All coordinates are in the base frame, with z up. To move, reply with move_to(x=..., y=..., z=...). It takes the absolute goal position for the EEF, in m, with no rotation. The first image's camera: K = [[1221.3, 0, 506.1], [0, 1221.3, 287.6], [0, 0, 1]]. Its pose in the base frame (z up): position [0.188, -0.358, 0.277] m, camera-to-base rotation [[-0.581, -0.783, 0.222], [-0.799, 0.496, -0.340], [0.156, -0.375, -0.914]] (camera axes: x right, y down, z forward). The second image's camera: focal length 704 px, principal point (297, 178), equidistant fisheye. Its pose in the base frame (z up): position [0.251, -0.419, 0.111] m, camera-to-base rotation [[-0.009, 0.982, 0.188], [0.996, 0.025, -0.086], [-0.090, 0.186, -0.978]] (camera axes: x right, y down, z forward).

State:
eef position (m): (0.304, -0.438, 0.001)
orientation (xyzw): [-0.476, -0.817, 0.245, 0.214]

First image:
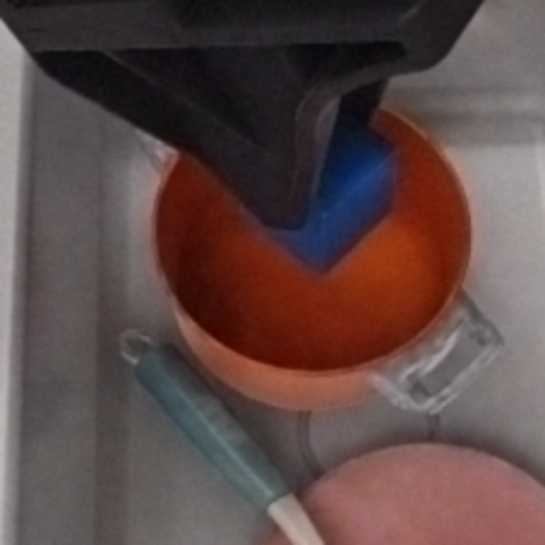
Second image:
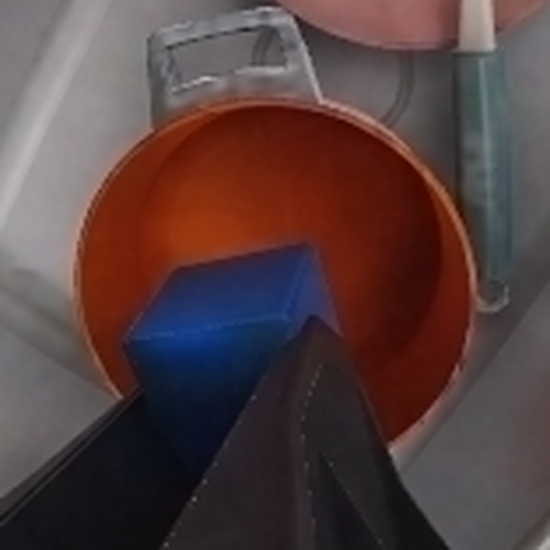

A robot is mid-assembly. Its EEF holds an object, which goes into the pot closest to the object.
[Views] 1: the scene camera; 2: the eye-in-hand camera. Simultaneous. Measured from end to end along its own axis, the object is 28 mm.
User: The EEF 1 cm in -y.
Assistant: move_to(x=0.304, y=-0.448, z=0.001)

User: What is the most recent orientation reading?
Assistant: [-0.476, -0.817, 0.245, 0.214]

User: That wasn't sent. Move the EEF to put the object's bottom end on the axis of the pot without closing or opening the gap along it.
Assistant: move_to(x=0.305, y=-0.438, z=0.001)
